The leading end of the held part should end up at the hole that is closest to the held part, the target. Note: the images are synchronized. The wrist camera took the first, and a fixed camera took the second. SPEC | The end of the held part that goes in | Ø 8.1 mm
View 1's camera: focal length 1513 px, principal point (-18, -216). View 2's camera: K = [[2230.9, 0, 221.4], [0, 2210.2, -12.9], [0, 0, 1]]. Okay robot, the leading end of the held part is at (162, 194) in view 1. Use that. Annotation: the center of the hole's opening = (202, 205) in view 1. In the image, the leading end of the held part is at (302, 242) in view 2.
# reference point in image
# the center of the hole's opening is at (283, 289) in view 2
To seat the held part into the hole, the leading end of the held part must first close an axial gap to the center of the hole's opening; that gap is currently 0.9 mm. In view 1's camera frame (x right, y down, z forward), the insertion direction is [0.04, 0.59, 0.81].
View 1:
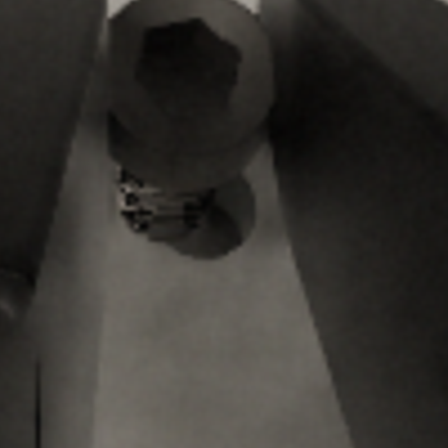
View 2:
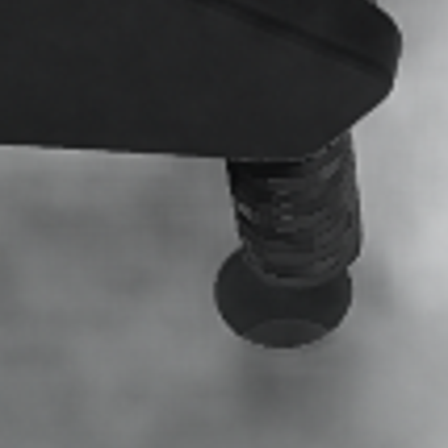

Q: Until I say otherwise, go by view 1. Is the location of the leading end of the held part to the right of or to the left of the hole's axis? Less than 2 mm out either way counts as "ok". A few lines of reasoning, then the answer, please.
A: Bottom at (162, 194), hole at (202, 205)
Gap along the axis ≈ 0.9 mm
Pushed straight in, it lands at (161, 198)
Its miss has a component of 40.9 px to the left
Scale that way ≈ 11.99 px/mm
Offset = 40.9 / 11.99 = 3.4 mm
Answer: Left
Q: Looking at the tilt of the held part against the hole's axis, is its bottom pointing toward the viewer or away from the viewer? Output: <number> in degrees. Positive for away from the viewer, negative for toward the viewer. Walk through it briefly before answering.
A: Bottom at (162, 194)
20 mm back along its center line: (179, 109)
If it were straight, that would be at (177, 94)
The difference has a component of 14.2 px toward the viewer
At about 12.56 px/mm, that's 14.2 / 12.56 = 1.1 mm
Its rear end leans asin(1.1 / 20) = 3° that way, so its bottom points away from the viewer
Answer: 3
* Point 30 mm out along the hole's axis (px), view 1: (235, 46)
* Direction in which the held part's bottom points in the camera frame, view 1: [0.04, 0.54, 0.84]
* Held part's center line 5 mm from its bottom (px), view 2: (295, 196)
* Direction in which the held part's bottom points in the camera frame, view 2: [0.11, 0.68, 0.73]
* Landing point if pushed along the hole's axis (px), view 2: (302, 249)
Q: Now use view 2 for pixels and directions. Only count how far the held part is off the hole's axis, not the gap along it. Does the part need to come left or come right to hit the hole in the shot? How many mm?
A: Left, 1.4 mm
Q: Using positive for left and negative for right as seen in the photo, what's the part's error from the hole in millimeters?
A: -1.4 mm
